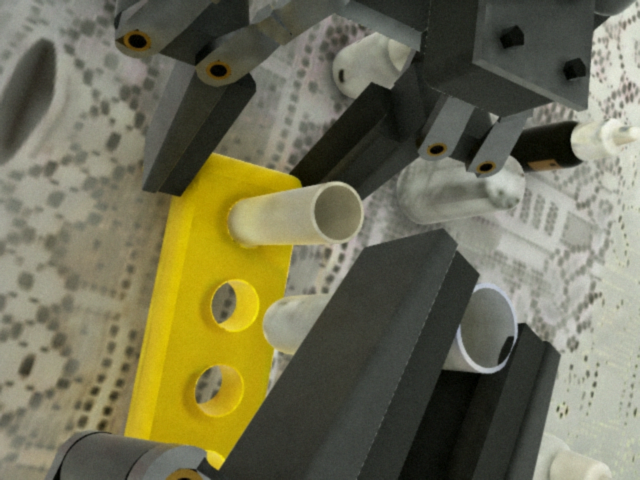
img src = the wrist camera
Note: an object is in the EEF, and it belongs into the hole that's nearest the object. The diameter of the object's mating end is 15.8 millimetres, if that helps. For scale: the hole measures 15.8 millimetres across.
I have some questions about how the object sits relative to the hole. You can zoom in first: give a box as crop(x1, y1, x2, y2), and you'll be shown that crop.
crop(220, 250, 360, 390)
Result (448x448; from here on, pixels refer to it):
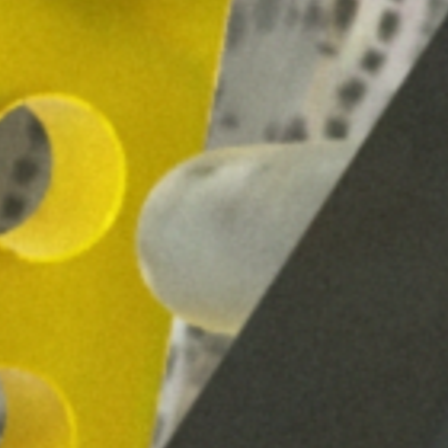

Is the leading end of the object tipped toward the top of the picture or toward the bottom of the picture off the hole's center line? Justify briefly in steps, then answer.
Leading end at [193, 239]
10 mm back along its center line: [254, 240]
If it were straight, that would be at [247, 252]
The difference has a component of 12.7 px toward the top of the picture
At about 11.97 px/mm, that's 12.7 / 11.97 = 1.1 mm
Its back end leans asin(1.1 / 10) = 6° that way, so its leading end points toward the bottom of the picture
Answer: down

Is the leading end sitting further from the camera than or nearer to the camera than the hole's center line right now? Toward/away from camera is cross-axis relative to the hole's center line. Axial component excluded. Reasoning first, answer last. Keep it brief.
Leading end at [193, 239], hole at [49, 177]
Gap along the axis ≈ 30.0 mm
Pushed straight in, it lands at [58, 208]
Its miss has a component of 16.1 px further from the camera
Scale that way ≈ 9.14 px/mm
Offset = 16.1 / 9.14 = 1.8 mm
Answer: further

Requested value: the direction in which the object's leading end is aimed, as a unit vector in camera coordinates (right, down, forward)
[-0.56, 0.10, 0.82]
